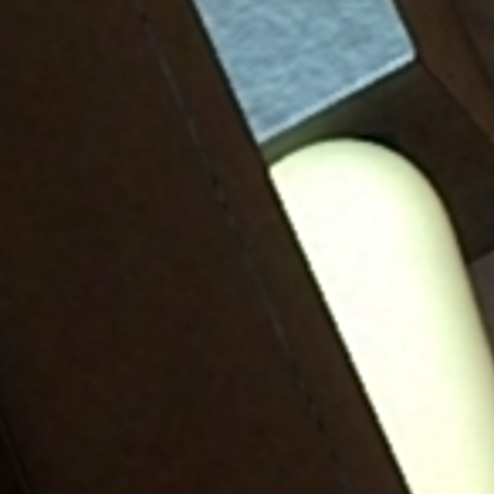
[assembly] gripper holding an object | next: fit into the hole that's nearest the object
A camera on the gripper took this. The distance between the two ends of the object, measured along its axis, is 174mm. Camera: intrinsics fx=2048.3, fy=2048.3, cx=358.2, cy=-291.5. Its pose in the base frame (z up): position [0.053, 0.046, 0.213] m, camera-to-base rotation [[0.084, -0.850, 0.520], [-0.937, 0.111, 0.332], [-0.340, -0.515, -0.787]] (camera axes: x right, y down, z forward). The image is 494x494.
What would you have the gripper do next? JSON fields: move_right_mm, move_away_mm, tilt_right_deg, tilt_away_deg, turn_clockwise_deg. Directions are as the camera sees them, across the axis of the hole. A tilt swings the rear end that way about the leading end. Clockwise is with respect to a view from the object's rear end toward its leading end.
{"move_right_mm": -1.7, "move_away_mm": 6.3, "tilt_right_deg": 3, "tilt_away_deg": 9, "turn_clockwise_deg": 0}

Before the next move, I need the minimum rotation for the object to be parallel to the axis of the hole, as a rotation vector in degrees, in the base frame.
[4, -8, 1]

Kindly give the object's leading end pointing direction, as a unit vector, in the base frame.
[0.89, 0.43, -0.16]

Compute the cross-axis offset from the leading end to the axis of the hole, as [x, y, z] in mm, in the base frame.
[-1.4, 2.7, -5.8]

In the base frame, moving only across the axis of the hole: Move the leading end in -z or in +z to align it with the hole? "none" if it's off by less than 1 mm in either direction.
-z

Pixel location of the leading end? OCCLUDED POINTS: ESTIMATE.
(300, 160)

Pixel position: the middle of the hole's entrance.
(294, 194)

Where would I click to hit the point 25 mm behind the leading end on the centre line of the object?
(375, 389)

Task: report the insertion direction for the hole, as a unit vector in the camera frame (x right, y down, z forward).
[-0.35, -0.71, 0.61]

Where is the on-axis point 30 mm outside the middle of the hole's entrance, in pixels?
(407, 486)

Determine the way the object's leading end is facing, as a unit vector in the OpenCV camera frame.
[-0.28, -0.62, 0.73]

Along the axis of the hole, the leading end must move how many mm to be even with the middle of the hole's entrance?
0.2 mm

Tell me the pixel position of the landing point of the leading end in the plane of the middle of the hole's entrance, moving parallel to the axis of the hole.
(299, 158)

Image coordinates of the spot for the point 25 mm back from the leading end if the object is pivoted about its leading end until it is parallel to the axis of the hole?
(395, 403)
